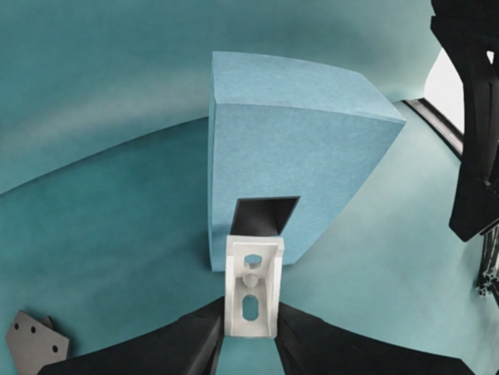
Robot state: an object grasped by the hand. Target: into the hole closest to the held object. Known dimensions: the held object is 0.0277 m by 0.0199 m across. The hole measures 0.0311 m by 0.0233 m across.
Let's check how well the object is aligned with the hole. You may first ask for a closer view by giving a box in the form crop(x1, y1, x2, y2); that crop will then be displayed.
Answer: crop(180, 150, 390, 360)
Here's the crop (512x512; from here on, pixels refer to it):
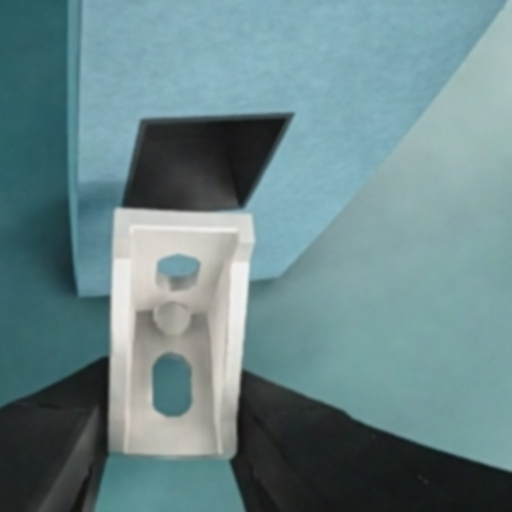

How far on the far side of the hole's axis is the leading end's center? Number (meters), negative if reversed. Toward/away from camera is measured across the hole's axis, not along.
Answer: -0.002

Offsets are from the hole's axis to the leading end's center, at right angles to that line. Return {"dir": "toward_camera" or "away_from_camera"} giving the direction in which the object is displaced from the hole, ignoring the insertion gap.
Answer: {"dir": "toward_camera"}

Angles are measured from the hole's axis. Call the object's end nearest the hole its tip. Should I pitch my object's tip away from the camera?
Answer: No.

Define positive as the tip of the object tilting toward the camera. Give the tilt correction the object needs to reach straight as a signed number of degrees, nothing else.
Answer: 13.4

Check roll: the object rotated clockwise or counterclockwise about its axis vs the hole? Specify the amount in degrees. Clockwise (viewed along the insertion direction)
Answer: Counterclockwise, 3.7°

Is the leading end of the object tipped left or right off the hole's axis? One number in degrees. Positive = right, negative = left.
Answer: 6.7

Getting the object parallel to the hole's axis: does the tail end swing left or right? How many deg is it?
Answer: Right, 6.7°

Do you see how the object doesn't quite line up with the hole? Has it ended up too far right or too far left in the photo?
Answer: It's ended up too far left.

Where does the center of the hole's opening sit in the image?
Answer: (199, 172)

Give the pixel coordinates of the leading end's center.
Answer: (175, 264)

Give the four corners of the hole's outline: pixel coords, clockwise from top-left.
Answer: (141, 123), (291, 117), (241, 206), (125, 215)

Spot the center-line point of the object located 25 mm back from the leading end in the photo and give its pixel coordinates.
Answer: (177, 421)

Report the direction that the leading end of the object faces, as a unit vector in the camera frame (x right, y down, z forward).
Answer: [0.00, -0.65, 0.76]

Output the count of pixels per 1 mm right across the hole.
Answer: 5.9

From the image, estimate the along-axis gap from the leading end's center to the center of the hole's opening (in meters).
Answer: 0.016 m

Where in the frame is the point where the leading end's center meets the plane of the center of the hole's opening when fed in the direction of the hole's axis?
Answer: (161, 173)

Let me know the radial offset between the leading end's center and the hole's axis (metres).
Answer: 0.007 m

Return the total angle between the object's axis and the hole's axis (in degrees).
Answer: 15.0°
